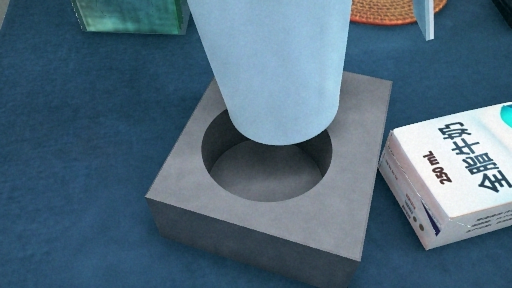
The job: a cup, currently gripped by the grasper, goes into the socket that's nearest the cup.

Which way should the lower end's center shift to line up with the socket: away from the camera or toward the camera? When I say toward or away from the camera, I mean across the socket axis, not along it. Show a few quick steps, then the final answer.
Lower end at [282, 101], socket at [266, 145]
Gap along the axis ≈ 4.6 mm
Pushed straight in, it lands at [282, 107]
Its miss has a component of 38.8 px away from the camera
Scale that way ≈ 1.28 px/mm
Offset = 38.8 / 1.28 = 30.3 mm
=> toward

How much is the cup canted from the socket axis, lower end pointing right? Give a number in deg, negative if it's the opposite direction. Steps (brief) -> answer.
Lower end at [282, 101]
50 mm back along its center line: [274, 33]
If it were straight, that would be at [287, 33]
The difference has a component of 12.9 px left
At about 1.97 px/mm, that's 12.9 / 1.97 = 6.5 mm
Its upper end leans asin(6.5 / 50) = 7° that way, so its lower end points right
=> 7
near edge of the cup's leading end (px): [281, 145]
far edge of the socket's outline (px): [269, 98]
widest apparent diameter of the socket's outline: 131 px
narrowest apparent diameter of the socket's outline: 103 px
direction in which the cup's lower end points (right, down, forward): [0.13, 0.61, 0.78]
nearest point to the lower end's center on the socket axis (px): [266, 140]
